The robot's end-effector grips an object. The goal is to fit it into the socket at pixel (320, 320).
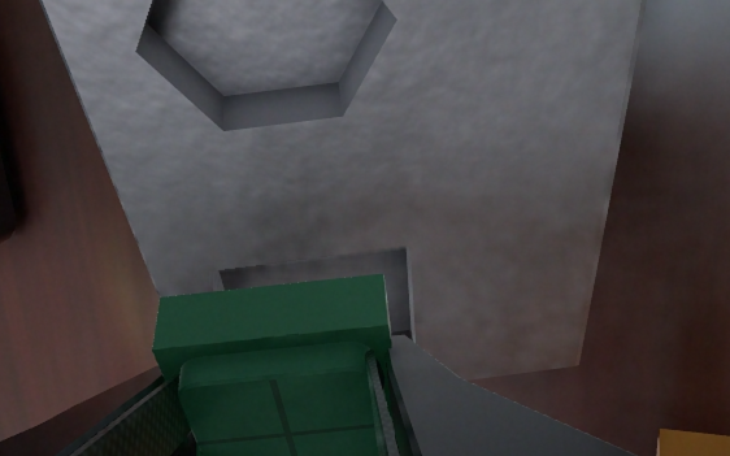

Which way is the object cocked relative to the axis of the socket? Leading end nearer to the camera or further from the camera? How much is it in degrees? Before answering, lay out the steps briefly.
If it were straight, the object would be seen about 54° from end-on
It's seen about 51° from end-on
Its rear end leans 54 - 51 = 3° nearer to the camera, so its leading end points further from the camera
Answer: 3° further

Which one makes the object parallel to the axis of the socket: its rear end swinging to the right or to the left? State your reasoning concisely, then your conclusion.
Leading end at [289, 355]
10 mm back along its center line: [288, 410]
If it were straight, that would be at [292, 412]
The difference has a component of 3.6 px to the left
At about 7.04 px/mm, that's 3.6 / 7.04 = 0.5 mm
Its rear end leans asin(0.5 / 10) = 3° that way, so its leading end points to the right
Answer: Right

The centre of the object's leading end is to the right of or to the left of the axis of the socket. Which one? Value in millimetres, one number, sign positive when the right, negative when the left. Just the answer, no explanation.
-5.6

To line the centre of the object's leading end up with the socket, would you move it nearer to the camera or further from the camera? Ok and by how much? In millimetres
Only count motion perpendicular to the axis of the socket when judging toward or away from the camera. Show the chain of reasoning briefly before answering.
Leading end at [289, 355], socket at [320, 320]
Gap along the axis ≈ 24.9 mm
Pushed straight in, it lands at [282, 235]
Its miss has a component of 87.4 px nearer to the camera
Scale that way ≈ 3.62 px/mm
Offset = 87.4 / 3.62 = 24.1 mm
Answer: 24.1 mm further

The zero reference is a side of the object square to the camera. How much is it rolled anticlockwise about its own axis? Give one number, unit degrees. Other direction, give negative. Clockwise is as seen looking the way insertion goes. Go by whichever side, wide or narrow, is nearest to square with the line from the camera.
10
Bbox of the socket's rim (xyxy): [207, 245, 416, 384]
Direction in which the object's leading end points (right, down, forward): [-0.06, -0.71, 0.71]
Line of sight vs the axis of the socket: 52°
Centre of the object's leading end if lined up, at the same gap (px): [330, 435]
